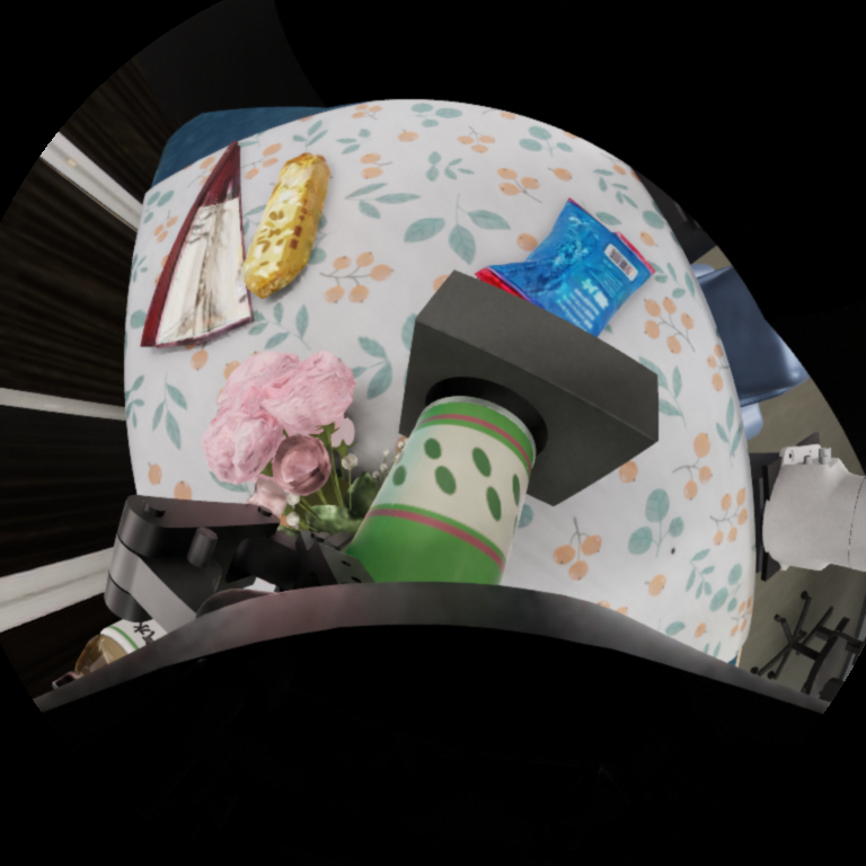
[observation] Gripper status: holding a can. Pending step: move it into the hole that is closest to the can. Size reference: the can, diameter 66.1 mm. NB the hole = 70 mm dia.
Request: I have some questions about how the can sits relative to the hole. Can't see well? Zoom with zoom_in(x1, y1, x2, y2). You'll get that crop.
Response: zoom_in(350, 310, 660, 620)
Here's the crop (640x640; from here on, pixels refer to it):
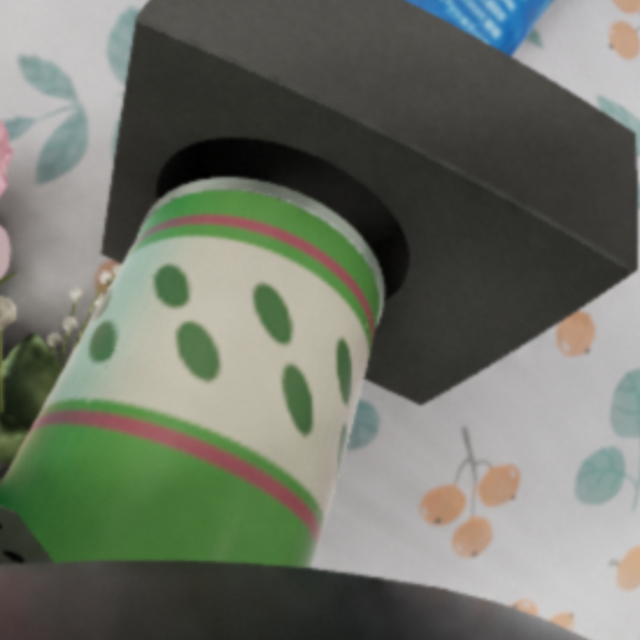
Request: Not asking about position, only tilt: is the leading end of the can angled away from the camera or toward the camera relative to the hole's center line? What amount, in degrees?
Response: away, 9°
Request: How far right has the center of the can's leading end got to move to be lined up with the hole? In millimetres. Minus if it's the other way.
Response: +0.5
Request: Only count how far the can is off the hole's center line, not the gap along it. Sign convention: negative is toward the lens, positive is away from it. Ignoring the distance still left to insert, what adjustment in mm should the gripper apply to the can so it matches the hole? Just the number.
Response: -5.7
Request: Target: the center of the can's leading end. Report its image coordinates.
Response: x=259, y=276
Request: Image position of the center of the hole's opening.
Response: x=278, y=235
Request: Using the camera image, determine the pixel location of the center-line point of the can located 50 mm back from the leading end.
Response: x=193, y=440
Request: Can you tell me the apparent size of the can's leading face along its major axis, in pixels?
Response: 253 px
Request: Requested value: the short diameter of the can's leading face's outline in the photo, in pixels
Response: 162 px
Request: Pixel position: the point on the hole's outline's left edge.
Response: x=156, y=184
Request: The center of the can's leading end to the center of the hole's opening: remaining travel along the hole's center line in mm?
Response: 10.3 mm
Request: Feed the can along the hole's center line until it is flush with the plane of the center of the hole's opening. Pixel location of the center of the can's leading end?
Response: x=272, y=245
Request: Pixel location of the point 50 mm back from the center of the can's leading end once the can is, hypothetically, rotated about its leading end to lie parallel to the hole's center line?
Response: x=182, y=448
